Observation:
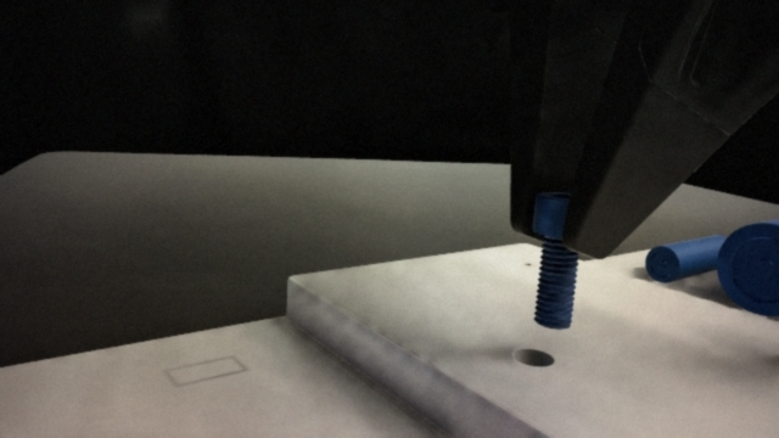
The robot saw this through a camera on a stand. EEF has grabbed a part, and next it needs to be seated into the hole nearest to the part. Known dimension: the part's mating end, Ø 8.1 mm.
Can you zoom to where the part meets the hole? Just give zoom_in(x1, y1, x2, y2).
zoom_in(510, 110, 770, 370)
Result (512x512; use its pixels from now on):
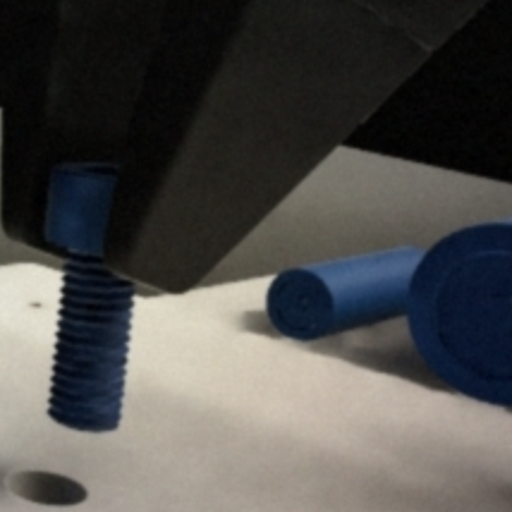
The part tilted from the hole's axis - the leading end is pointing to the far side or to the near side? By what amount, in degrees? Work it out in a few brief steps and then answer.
Leading end at (83, 420)
20 mm back along its center line: (102, 247)
If it were straight, that would be at (105, 248)
The difference has a component of 0.5 px to the far side
At about 1.92 px/mm, that's 0.5 / 1.92 = 0.3 mm
Its rear end leans asin(0.3 / 20) = 1° that way, so its leading end points to the near side
Final answer: 1° to the near side
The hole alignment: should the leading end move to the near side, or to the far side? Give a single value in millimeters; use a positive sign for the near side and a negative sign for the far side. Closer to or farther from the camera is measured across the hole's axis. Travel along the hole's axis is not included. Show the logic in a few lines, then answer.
Leading end at (83, 420), hole at (45, 486)
Gap along the axis ≈ 7.8 mm
Pushed straight in, it lands at (74, 484)
Its miss has a component of 7.6 px to the far side
Scale that way ≈ 3.47 px/mm
Offset = 7.6 / 3.47 = 2.2 mm
Final answer: +2.2
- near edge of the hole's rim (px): (43, 503)
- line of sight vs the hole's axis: 67°
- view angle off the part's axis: 71°
